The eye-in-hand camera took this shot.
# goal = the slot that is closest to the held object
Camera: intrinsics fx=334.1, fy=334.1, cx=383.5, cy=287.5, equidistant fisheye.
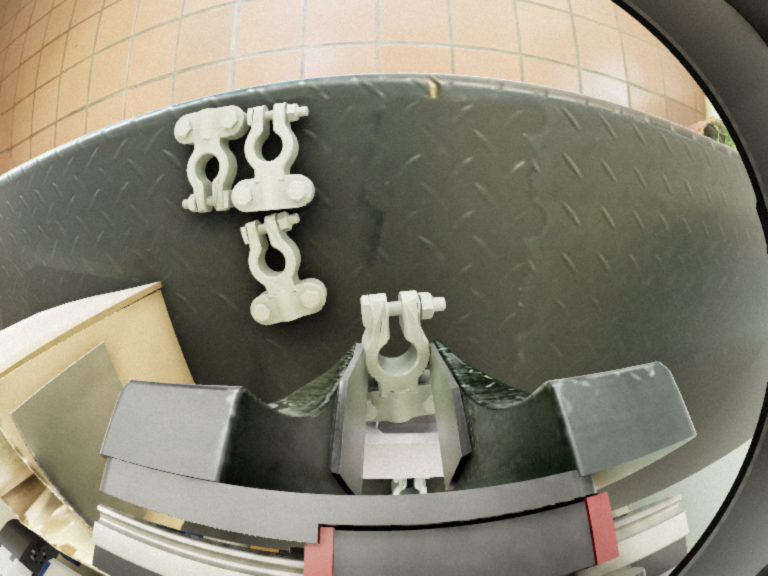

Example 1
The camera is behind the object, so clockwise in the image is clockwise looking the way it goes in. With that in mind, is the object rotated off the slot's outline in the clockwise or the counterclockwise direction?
It's rotated off in the counterclockwise direction.

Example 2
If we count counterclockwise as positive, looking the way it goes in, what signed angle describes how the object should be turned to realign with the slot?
-6.0°

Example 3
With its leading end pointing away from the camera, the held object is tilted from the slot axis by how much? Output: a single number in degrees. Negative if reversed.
-10.1

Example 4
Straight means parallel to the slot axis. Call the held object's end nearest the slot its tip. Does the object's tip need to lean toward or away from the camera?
It needs to lean away from the camera.

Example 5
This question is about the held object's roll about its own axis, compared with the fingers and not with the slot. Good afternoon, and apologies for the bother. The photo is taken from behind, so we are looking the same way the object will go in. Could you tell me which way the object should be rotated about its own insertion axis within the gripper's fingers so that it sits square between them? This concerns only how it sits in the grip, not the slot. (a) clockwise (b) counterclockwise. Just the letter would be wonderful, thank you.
a

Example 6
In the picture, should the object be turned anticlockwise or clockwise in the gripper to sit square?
clockwise

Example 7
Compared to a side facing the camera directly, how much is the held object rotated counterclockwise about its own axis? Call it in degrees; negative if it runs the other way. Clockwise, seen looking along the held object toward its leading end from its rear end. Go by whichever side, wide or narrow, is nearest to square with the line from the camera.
7.5

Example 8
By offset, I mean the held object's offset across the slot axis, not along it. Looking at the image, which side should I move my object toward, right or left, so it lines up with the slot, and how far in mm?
Right, 13.5 mm

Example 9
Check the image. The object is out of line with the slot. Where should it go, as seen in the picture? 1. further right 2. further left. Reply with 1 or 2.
1

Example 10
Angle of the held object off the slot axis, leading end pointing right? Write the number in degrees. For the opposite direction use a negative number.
6.1

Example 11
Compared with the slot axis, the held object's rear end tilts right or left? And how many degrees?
Left, 6.1 deg
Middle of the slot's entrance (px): (425, 418)
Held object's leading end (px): (398, 412)
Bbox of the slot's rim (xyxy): [376, 402, 475, 433]
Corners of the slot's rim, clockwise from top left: (376, 404), (468, 402), (475, 429), (376, 433)
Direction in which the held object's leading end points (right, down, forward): [0.05, 0.94, 0.34]
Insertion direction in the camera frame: [-0.02, 0.86, 0.52]
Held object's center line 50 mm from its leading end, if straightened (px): (404, 333)
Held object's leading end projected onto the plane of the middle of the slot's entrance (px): (397, 417)
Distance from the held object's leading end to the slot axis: 13.7 mm
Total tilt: 11.7 deg
